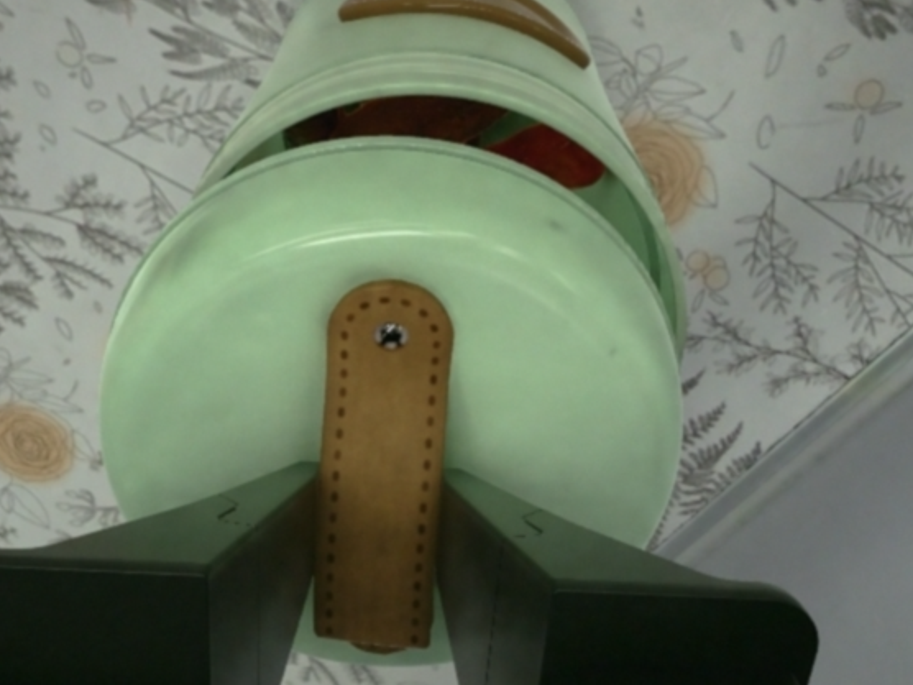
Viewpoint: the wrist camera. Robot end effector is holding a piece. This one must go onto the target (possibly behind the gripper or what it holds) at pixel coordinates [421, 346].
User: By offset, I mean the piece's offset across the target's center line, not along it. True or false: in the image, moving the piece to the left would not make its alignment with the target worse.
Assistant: False
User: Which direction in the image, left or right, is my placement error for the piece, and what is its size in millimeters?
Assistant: Left, 4.7 mm
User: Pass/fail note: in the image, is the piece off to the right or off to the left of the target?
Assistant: Off to the left
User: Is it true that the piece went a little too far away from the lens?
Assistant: Yes
